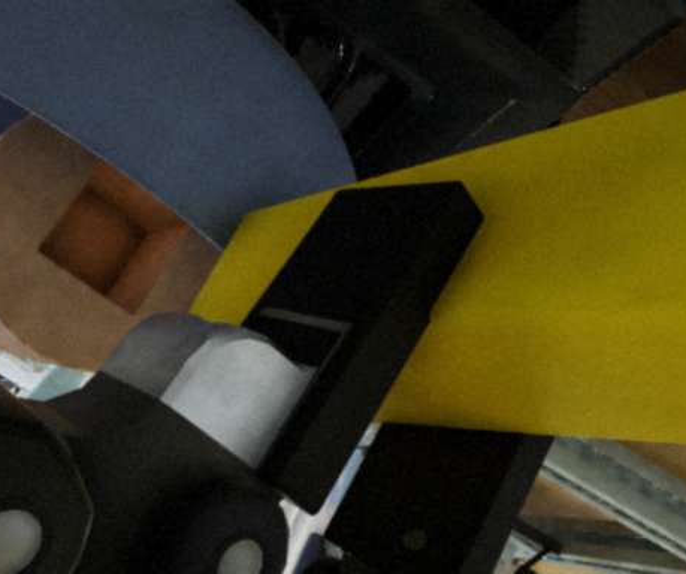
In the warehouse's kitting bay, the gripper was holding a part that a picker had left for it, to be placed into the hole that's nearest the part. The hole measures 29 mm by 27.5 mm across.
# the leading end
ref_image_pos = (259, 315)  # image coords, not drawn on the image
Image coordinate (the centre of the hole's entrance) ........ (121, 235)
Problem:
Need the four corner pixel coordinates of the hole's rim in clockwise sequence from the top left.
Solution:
(107, 152), (193, 223), (134, 317), (35, 250)
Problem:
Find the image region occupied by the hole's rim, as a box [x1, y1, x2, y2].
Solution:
[35, 152, 193, 317]
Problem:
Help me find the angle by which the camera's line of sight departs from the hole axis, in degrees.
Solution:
24
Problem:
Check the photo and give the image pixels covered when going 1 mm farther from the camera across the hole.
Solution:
4.0
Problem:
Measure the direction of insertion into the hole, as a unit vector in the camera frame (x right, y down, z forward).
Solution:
[-0.65, 0.03, 0.76]
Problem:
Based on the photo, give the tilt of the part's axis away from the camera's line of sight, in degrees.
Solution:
41
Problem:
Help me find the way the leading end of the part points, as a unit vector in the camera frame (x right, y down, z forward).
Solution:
[-0.72, 0.10, 0.69]
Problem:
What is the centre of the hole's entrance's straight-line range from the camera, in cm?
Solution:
16.2 cm
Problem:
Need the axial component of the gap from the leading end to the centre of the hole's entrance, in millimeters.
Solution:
53.1
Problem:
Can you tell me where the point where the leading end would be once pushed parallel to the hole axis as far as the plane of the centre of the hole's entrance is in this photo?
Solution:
(134, 313)
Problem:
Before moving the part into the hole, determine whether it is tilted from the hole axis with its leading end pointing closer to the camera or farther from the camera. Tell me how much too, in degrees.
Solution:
6 degrees closer
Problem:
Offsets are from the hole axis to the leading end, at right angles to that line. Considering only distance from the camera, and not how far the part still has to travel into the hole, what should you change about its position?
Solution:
Move it closer to the camera
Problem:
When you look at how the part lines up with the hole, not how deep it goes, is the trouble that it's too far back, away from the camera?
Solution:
Yes
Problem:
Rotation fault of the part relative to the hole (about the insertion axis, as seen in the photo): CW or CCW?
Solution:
CW
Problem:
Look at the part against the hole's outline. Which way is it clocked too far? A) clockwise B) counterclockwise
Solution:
A
